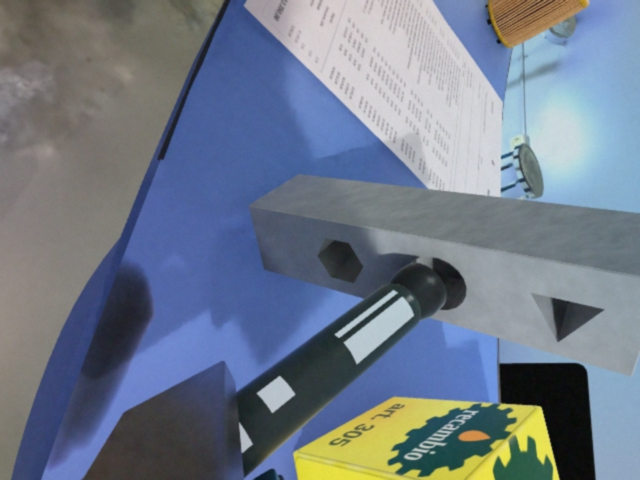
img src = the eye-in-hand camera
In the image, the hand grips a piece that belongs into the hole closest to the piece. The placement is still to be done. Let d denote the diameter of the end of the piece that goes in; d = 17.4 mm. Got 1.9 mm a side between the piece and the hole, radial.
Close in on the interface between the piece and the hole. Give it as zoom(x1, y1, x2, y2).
zoom(220, 180, 520, 480)
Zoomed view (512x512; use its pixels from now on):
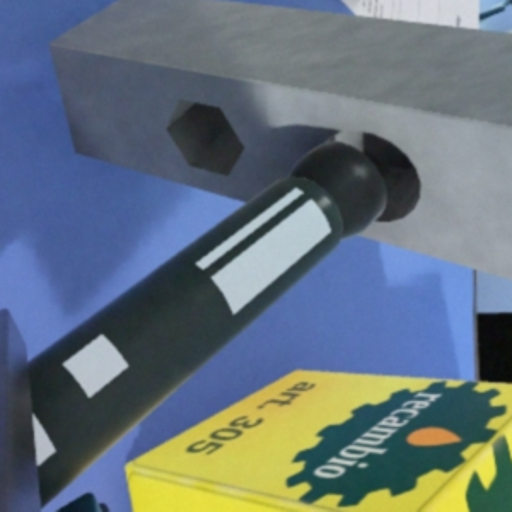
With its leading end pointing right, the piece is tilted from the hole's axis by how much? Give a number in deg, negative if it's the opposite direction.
11
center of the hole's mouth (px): [366, 177]
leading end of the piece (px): [351, 177]
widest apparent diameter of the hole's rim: 112 px
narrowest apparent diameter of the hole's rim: 81 px
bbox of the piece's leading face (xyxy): [317, 140, 389, 215]
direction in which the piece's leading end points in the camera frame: [0.71, -0.39, 0.58]
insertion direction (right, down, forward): [0.56, -0.47, 0.68]
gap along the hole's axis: 3.6 mm
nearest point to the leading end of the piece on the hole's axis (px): [359, 187]
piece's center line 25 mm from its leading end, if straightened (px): [295, 257]
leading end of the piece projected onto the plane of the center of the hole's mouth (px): [358, 168]
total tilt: 12 degrees
